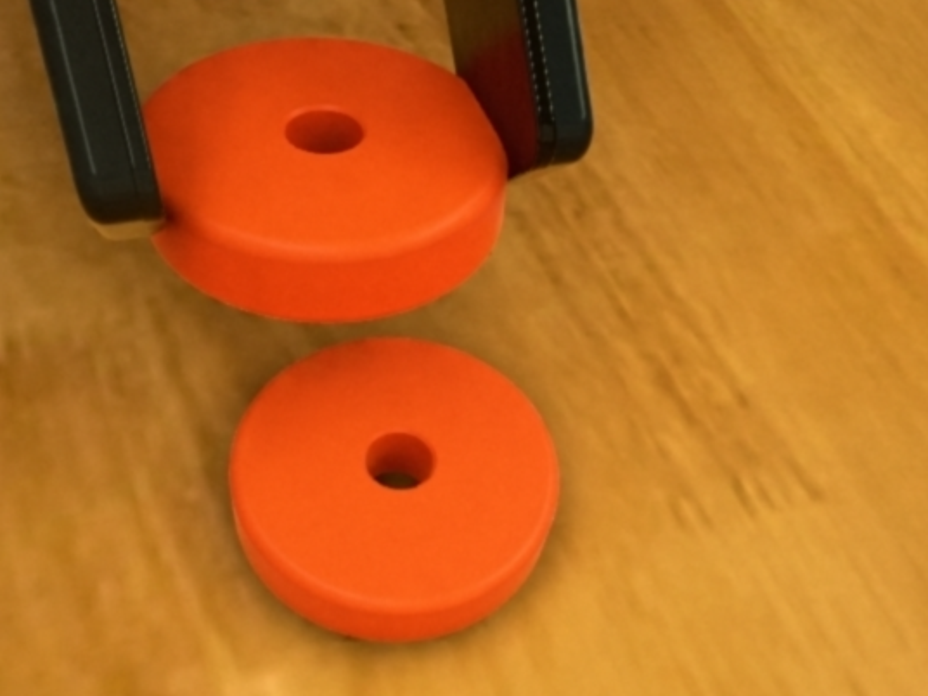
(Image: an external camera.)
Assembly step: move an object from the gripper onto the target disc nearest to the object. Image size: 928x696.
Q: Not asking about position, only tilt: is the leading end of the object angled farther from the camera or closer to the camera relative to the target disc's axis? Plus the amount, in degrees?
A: Closer, 5 deg
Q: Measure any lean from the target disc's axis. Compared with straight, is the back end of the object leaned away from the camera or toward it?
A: Away from the camera
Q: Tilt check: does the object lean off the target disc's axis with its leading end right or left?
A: Right
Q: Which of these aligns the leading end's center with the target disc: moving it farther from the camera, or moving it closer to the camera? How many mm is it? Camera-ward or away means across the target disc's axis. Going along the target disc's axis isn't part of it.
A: Closer, 20 mm
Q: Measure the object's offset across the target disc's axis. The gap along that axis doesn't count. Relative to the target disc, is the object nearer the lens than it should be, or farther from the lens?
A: Farther
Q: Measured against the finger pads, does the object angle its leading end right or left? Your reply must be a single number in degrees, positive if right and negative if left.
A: 0
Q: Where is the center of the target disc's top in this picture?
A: [399, 458]
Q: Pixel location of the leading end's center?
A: [328, 207]
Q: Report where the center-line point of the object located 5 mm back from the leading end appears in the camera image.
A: [326, 168]
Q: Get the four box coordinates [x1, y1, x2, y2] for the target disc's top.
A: [231, 333, 559, 607]
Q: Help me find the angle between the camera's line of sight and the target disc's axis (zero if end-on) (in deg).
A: 34 deg
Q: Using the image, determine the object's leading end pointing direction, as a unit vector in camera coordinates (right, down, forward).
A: [-0.10, 0.61, 0.78]
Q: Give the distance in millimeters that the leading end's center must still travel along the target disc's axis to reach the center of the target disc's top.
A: 18 mm
